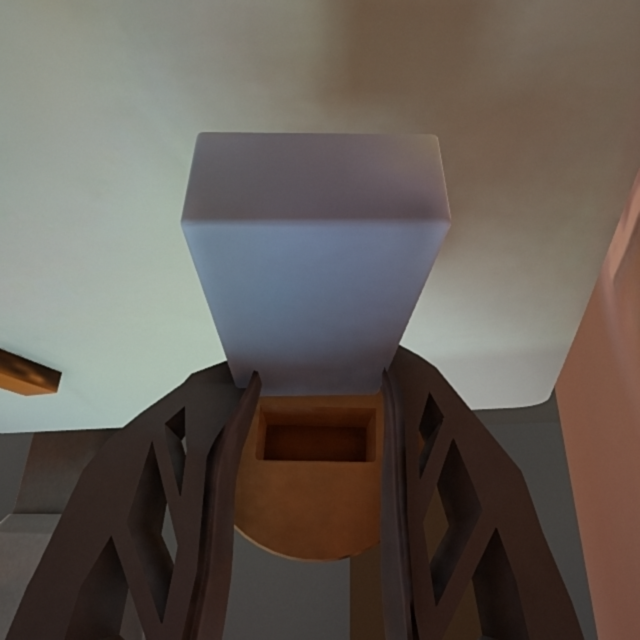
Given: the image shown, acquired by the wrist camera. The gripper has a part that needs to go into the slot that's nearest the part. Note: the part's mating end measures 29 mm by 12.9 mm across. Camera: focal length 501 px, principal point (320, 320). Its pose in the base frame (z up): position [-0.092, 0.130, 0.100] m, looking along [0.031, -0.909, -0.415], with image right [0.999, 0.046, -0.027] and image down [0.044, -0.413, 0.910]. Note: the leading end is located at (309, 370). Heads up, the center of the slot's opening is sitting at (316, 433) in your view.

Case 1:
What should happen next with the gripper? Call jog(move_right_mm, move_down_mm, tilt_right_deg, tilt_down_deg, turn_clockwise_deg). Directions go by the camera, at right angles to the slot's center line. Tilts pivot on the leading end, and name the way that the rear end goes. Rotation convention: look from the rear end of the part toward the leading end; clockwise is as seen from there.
jog(2.1, 8.3, -1, 4, 2)
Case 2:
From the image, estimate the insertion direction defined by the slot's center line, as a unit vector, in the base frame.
[0.02, -1.00, 0.00]
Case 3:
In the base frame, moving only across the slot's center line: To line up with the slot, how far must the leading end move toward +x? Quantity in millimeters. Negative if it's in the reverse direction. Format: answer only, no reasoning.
2.3
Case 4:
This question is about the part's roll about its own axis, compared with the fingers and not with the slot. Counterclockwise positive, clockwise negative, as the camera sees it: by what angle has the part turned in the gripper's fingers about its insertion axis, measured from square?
2°
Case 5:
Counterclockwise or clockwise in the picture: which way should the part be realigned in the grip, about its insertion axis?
clockwise
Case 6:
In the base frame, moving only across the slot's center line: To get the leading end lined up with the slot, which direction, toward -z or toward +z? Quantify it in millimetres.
+z, 8.3 mm
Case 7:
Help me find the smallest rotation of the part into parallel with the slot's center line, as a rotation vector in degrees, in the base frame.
[4, 0, 0]
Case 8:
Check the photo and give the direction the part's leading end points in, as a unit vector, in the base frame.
[0.01, -1.00, 0.06]
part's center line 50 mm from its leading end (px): (315, 215)
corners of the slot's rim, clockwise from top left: (259, 405), (376, 408), (377, 463), (255, 460)
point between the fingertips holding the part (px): (309, 332)
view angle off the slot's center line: 12 degrees
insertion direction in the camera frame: [-0.02, 0.41, 0.91]
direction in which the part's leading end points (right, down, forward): [-0.03, 0.47, 0.88]
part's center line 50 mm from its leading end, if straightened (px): (311, 235)
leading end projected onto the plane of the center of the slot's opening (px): (308, 400)
